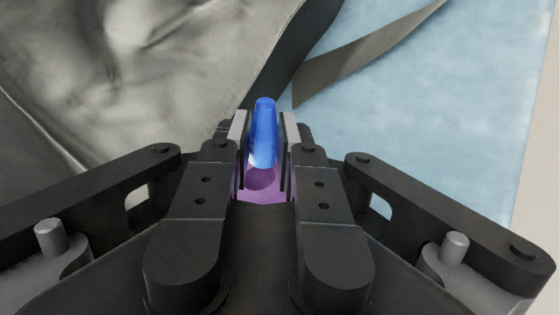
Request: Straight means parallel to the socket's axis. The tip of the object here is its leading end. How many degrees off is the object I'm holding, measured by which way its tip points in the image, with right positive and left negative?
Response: -16°

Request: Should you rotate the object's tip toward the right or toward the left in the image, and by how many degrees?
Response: Toward the right, 16°

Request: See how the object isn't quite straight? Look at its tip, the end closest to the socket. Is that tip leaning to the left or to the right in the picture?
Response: Left

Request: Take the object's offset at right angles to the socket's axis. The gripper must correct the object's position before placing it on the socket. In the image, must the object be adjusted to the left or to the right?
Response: To the left

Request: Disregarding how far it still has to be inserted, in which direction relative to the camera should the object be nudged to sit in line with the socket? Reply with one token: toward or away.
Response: away

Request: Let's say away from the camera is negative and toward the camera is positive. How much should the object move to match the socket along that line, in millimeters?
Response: -1.9 mm

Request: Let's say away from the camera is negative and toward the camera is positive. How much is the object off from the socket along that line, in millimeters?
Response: +1.9 mm
